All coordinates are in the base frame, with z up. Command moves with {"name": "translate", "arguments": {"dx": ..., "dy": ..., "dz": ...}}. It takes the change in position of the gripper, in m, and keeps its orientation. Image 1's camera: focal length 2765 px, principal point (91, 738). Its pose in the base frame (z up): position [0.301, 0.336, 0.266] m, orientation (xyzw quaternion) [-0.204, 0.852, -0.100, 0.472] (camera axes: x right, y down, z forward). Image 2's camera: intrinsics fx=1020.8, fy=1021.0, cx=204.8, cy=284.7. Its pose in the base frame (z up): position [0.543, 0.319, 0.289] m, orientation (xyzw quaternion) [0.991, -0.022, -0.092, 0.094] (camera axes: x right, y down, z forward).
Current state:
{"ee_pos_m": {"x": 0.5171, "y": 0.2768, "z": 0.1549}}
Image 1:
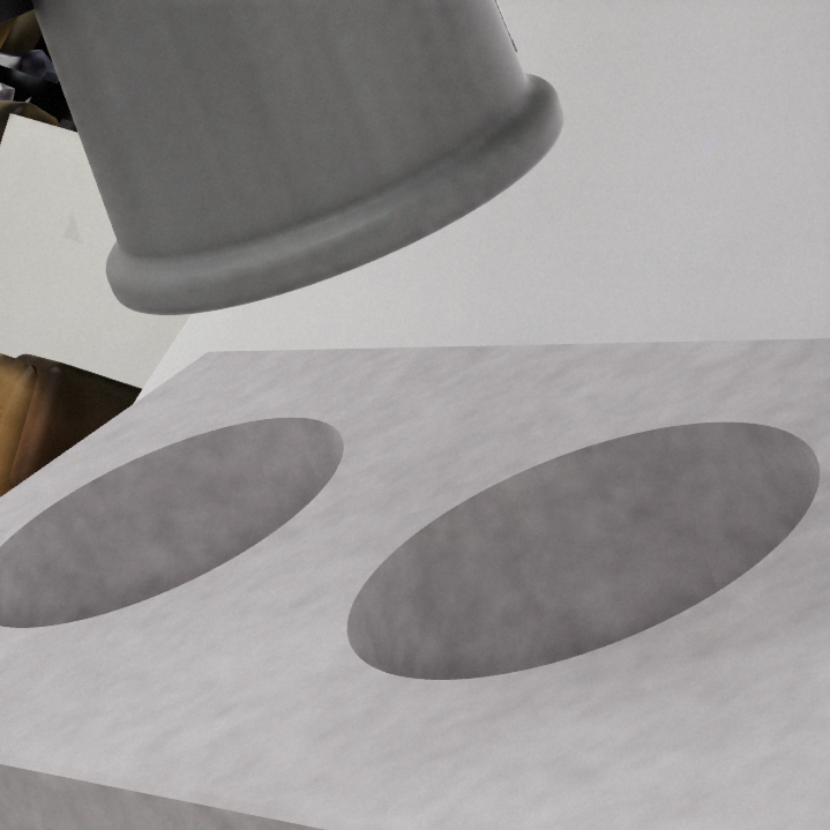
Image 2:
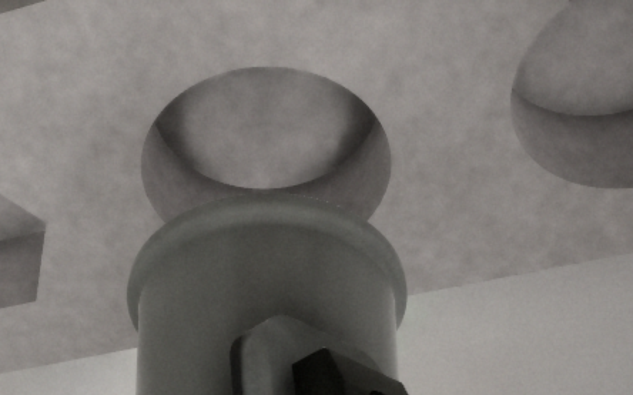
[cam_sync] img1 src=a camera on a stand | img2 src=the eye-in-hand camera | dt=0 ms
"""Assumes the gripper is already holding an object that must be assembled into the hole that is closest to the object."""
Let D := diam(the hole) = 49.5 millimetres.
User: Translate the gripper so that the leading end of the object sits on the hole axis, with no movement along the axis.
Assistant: {"name": "translate", "arguments": {"dx": -0.0010, "dy": -0.0081, "dz": -0.0056}}
